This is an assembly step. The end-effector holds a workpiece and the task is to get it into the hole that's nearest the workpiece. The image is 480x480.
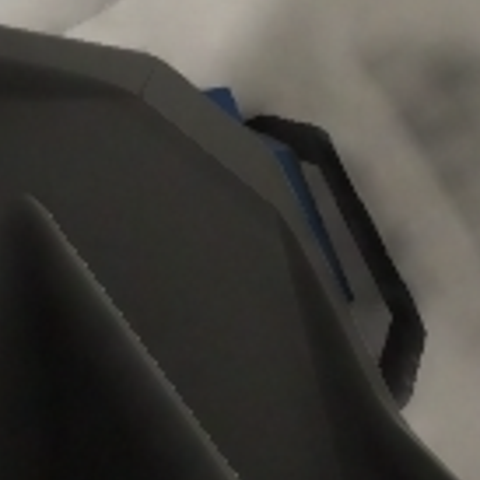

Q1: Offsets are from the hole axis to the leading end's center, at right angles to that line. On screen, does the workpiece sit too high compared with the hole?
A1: Yes
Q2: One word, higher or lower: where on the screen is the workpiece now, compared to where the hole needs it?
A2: higher
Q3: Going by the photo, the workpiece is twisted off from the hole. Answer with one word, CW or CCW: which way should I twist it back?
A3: CCW
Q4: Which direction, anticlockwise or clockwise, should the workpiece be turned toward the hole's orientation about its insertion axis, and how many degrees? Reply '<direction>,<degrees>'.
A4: anticlockwise,5
